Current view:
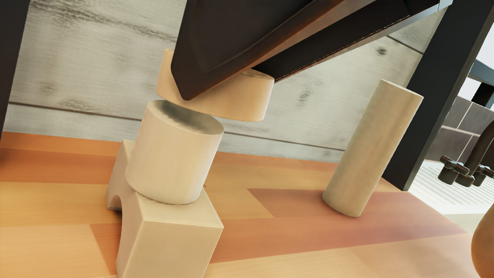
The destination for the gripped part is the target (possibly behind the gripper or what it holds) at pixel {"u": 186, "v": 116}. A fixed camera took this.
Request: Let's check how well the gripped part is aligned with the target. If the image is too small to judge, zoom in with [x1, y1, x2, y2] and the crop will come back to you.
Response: [90, 0, 290, 200]
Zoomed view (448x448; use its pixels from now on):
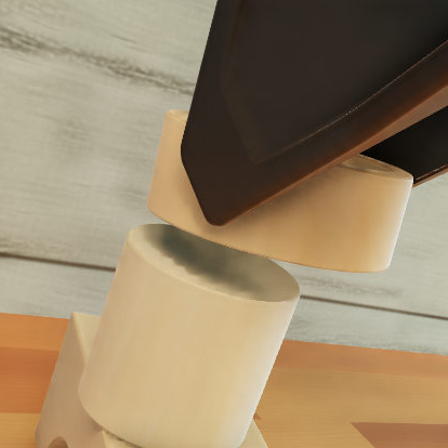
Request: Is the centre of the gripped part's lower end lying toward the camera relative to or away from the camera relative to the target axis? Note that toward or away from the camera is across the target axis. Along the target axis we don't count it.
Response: away
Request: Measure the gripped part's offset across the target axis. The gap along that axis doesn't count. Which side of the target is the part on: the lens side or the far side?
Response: the far side
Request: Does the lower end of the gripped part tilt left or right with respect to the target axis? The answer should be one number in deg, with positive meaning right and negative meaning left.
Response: 6
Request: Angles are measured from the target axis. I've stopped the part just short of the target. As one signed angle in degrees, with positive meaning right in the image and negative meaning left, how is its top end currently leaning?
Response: -6°
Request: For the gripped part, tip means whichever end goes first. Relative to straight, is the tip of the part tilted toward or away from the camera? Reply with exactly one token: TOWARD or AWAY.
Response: TOWARD
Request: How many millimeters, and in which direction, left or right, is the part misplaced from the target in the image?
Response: 6.5 mm, right
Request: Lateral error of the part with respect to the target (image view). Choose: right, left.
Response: Right
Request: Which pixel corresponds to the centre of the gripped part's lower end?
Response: (269, 234)
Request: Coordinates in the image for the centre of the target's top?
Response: (217, 260)
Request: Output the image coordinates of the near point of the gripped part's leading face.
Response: (263, 257)
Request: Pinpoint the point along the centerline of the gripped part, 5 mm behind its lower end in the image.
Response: (277, 204)
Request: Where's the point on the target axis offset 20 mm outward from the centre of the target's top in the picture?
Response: (258, 142)
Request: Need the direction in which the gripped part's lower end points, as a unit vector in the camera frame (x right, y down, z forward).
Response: [-0.26, 0.94, 0.23]
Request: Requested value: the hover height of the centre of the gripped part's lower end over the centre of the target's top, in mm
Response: 6.0 mm
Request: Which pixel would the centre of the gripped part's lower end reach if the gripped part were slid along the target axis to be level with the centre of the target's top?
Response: (257, 267)
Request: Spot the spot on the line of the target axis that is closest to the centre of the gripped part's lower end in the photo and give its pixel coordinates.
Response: (229, 225)
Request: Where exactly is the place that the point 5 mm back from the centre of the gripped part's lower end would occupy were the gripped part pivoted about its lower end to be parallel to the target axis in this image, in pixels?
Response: (280, 206)
